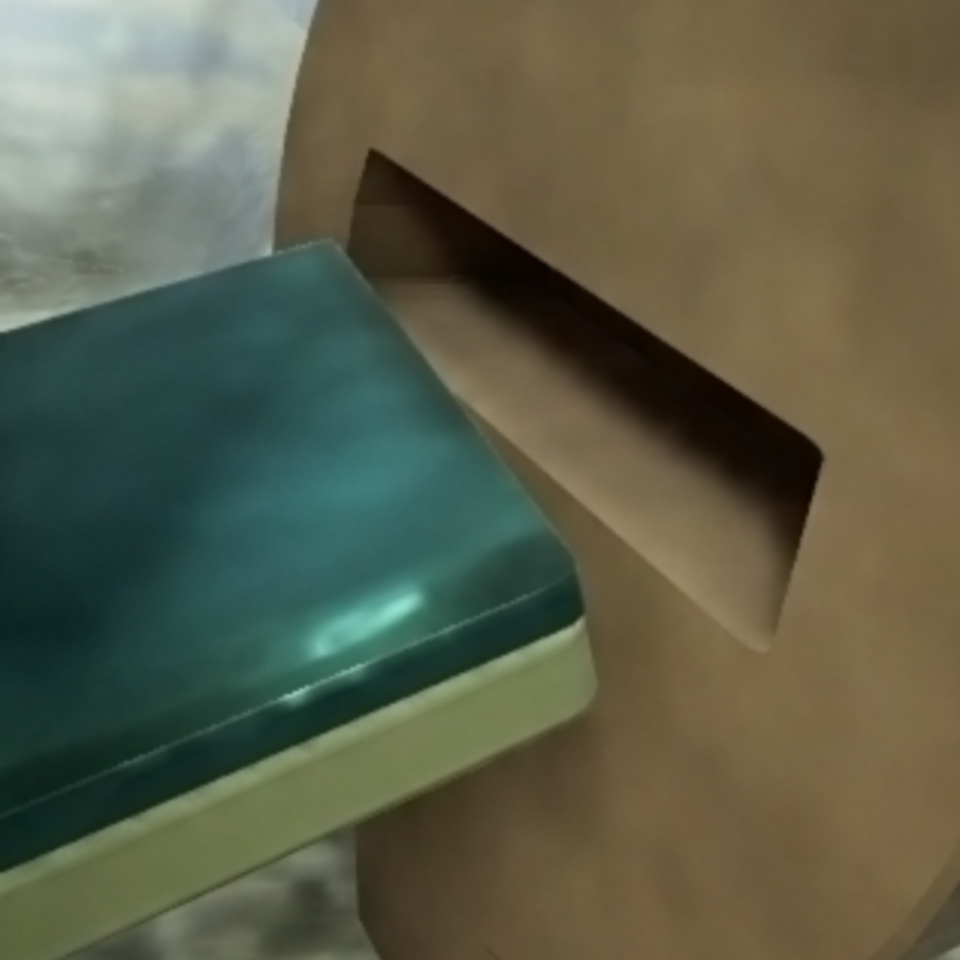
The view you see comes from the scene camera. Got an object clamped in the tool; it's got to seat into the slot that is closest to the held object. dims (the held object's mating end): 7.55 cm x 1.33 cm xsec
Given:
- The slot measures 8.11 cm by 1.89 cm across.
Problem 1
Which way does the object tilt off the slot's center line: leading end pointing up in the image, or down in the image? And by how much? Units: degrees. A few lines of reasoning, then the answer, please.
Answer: Leading end at (442, 418)
30 mm back along its center line: (93, 542)
If it were straight, that would be at (90, 449)
The difference has a component of 99.4 px down in the image
At about 12.63 px/mm, that's 99.4 / 12.63 = 7.9 mm
Its tail end leans asin(7.9 / 30) = 15° that way, so its leading end points up in the image
=> Up, 15°
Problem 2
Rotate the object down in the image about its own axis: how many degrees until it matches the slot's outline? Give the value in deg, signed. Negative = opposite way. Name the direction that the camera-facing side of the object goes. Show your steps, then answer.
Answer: Across its leading end, its midline runs from (427, 356) to (457, 477)
Matched to the slot, that would run from (428, 358) to (456, 475)
So it's rolled about 3° up in the image
=> 3
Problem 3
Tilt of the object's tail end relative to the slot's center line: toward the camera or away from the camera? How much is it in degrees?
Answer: Away, 18°
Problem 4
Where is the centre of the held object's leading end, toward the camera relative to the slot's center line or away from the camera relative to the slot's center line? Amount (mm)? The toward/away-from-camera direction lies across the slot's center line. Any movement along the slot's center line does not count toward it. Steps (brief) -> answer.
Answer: Leading end at (442, 418), slot at (526, 352)
Gap along the axis ≈ 9.8 mm
Pushed straight in, it lands at (534, 409)
Its miss has a component of 4.4 px toward the camera
Scale that way ≈ 5.58 px/mm
Offset = 4.4 / 5.58 = 0.8 mm
=> Toward, 0.8 mm
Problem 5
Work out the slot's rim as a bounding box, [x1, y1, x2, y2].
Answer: [344, 160, 823, 643]
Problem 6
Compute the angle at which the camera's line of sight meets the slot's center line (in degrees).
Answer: 58°
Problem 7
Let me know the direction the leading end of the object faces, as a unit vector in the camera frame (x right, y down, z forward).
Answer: [0.86, -0.30, 0.41]
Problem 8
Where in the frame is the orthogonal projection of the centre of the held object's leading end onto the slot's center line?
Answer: (435, 357)
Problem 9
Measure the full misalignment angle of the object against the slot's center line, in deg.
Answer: 24°
